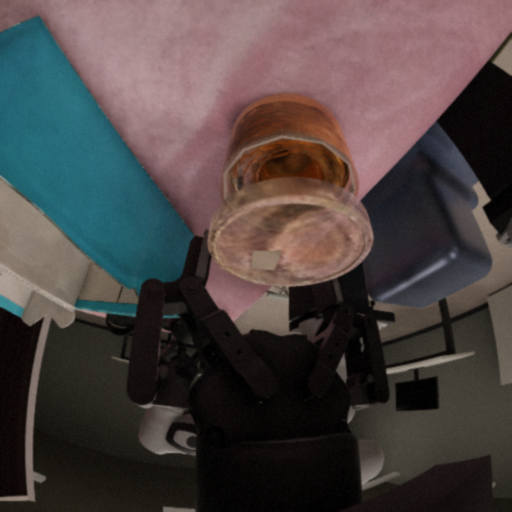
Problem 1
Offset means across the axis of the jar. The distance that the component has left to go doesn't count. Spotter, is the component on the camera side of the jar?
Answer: No

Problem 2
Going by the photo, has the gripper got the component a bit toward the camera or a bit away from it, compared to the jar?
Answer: A bit away from the camera, 6.8 mm.
